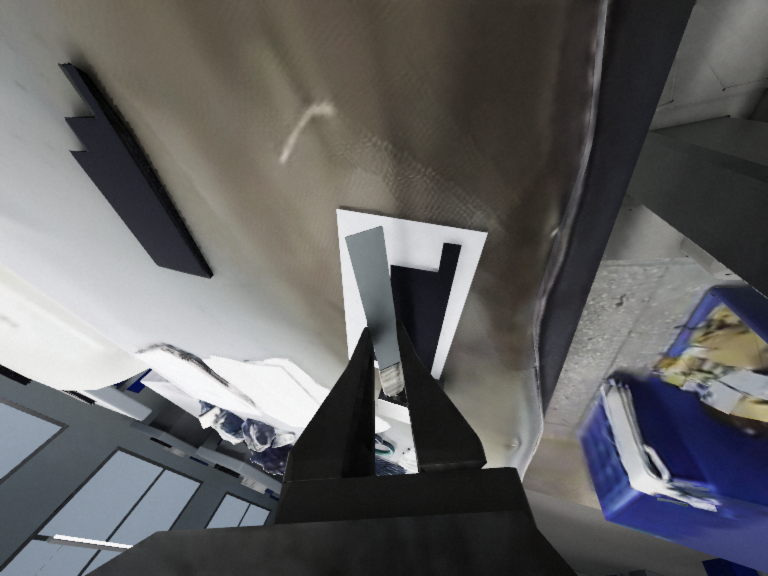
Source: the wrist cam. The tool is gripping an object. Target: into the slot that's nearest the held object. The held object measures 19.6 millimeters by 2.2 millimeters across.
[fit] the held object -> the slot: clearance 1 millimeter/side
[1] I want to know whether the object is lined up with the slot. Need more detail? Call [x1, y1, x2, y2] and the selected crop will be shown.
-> [360, 350, 460, 450]
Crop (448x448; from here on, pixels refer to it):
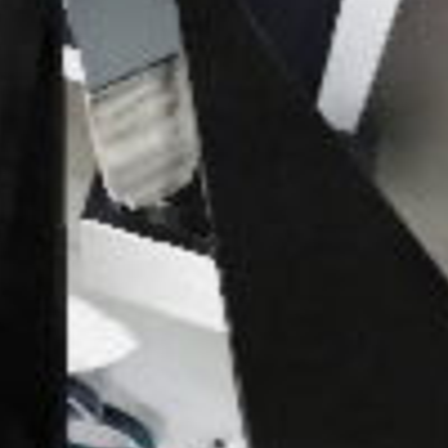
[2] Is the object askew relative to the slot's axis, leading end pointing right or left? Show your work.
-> Leading end at (160, 193)
50 mm back along its center line: (132, 47)
If it were straight, that would be at (168, 47)
The difference has a component of 36.5 px left
At about 6.42 px/mm, that's 36.5 / 6.42 = 5.7 mm
Its tail end leans asin(5.7 / 50) = 7° that way, so its leading end points right
Final answer: right
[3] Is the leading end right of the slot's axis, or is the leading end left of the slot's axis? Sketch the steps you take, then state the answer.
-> Leading end at (160, 193), slot at (169, 215)
Gap along the axis ≈ 9.1 mm
Pushed straight in, it lands at (159, 215)
Its miss has a component of 10.2 px left
Scale that way ≈ 5.2 px/mm
Offset = 10.2 / 5.2 = 2.0 mm
Final answer: left
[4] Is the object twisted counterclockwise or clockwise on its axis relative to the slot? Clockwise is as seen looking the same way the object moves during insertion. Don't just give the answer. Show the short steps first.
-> Across its leading end, its midline runs from (132, 207) to (189, 179)
Matched to the slot, that would run from (130, 186) to (191, 201)
So it's rolled about 40° counterclockwise
Final answer: counterclockwise
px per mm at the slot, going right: 5.2
